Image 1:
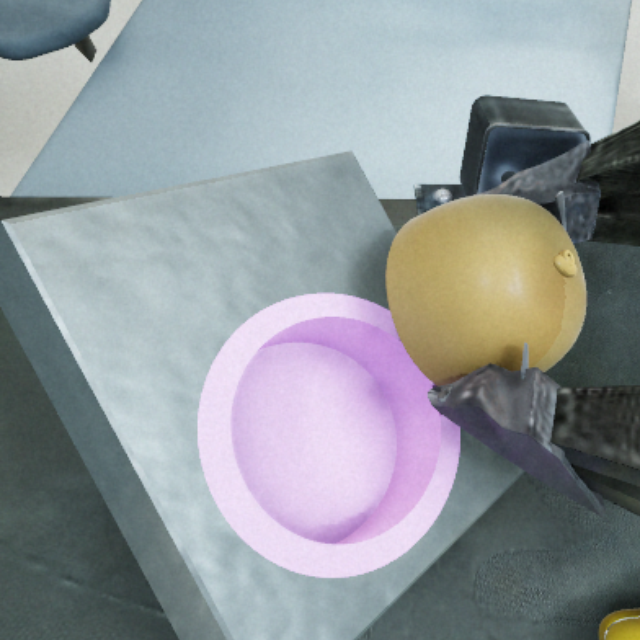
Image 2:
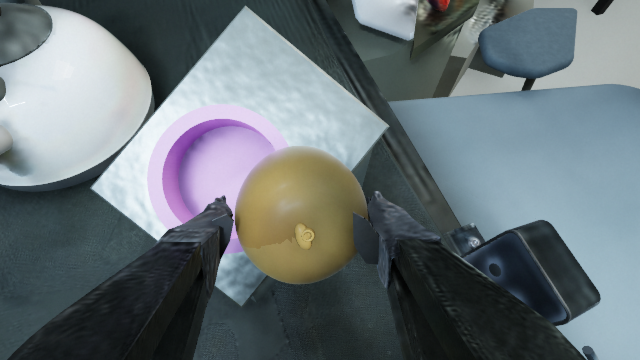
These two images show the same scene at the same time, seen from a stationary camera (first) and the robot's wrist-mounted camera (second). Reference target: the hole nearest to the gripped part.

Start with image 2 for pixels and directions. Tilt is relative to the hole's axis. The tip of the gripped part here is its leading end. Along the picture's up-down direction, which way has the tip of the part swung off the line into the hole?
Upward

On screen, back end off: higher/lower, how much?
Lower, 12°

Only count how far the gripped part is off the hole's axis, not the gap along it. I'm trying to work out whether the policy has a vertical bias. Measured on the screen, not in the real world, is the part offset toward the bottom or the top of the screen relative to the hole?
Bottom

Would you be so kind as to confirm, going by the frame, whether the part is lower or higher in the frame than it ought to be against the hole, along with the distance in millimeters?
Lower, 10.6 mm
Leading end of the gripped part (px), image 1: (454, 301)
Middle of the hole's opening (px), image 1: (348, 420)
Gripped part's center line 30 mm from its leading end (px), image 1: (557, 267)
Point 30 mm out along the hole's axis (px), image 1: (427, 385)
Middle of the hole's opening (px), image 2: (224, 178)
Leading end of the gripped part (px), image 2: (302, 206)
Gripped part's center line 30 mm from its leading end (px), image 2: (304, 234)
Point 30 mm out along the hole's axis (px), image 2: (205, 178)
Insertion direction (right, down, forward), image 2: [-0.06, 0.01, 1.00]
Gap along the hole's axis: 14.6 mm
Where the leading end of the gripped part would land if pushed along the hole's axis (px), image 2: (301, 204)
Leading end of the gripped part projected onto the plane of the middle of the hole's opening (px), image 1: (420, 321)

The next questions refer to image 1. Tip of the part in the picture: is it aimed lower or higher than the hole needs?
higher

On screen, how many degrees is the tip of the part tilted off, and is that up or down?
8°, up

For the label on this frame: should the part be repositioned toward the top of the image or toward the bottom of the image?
Bottom
